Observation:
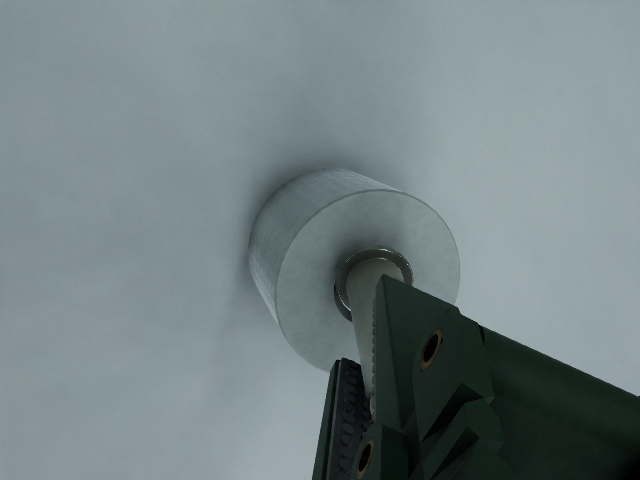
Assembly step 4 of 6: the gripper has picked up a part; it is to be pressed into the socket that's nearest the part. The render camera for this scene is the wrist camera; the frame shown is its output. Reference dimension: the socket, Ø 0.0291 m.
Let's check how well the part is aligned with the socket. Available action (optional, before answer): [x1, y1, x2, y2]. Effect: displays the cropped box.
[290, 200, 450, 360]
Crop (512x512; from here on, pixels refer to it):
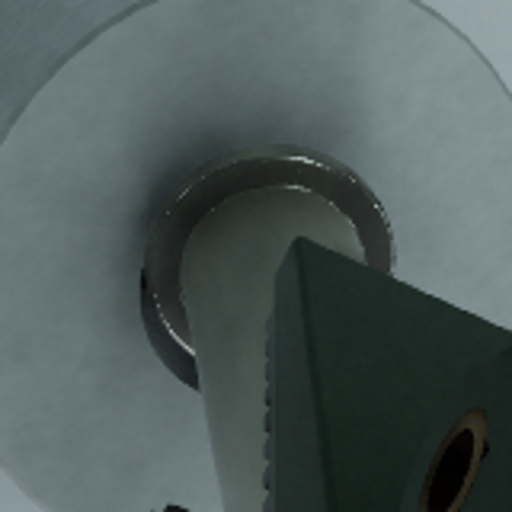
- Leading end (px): (267, 254)
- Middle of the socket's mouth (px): (263, 280)
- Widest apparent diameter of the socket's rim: 259 px
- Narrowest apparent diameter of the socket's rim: 226 px
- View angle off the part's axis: 28°
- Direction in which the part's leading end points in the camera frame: [-0.04, -0.39, 0.92]
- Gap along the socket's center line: 6 mm
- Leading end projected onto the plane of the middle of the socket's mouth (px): (248, 238)
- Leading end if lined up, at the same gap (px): (282, 298)
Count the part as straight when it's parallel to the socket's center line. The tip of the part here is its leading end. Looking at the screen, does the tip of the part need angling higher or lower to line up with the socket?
Lower
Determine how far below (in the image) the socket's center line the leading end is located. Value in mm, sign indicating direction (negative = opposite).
-5
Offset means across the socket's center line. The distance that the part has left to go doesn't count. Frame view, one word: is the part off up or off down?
up
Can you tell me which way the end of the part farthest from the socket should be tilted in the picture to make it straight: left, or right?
Right
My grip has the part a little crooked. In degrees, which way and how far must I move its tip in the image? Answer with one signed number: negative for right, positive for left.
14°
